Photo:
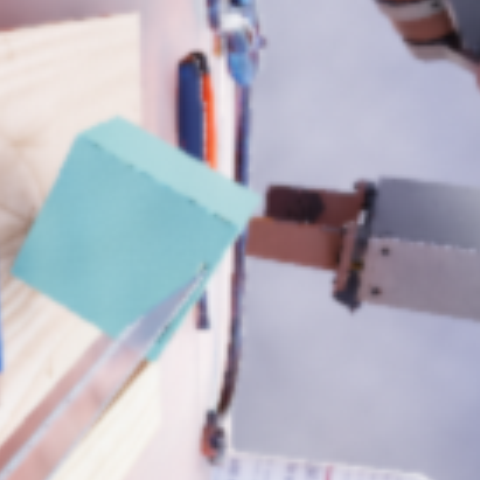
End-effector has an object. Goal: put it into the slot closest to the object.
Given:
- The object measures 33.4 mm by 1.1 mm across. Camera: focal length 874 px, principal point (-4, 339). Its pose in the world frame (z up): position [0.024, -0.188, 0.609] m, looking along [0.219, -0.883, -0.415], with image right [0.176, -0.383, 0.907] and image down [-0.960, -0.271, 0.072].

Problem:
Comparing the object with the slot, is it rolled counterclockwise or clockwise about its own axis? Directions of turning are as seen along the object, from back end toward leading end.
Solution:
clockwise
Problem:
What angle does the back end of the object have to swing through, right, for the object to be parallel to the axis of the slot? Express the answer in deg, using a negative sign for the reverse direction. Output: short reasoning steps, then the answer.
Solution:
Leading end at (166, 299)
50 mm back along its center line: (122, 352)
If it were straight, that would be at (122, 354)
The difference has a component of 0.1 px left
At about 3.46 px/mm, that's 0.1 / 3.46 = 0.0 mm
Its back end leans asin(0.0 / 50) = 0° that way
Answer: 0
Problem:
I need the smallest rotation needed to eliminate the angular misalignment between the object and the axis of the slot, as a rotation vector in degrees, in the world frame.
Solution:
[0, 0, 1]
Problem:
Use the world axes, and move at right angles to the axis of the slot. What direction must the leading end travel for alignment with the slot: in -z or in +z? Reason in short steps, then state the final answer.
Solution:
Move right ≈ 3.9 mm, along [-0.08, -0.06, 1.00]
Move down in the image ≈ 2.2 mm, along [-0.80, -0.59, -0.09]
z: 3.9 × 1.0 + 2.2 × -0.09 = 3.7 mm
Answer: +z
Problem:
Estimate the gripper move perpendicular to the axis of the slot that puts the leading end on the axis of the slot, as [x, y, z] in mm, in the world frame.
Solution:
[-2.0, -1.5, 3.7]
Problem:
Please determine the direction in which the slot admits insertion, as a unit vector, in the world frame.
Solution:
[0.60, -0.80, 0.00]
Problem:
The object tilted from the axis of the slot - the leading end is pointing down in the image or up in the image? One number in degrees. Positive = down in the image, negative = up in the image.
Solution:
1
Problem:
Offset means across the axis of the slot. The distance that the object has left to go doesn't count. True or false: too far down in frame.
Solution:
False
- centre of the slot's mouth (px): (180, 303)
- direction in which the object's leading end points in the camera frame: [0.41, -0.34, 0.84]
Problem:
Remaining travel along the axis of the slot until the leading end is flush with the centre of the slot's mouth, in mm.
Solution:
Can't tell exactly at this size: about 0 to 12 mm. A closer look would help.
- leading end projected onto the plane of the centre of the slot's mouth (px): (169, 295)
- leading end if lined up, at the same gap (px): (177, 306)
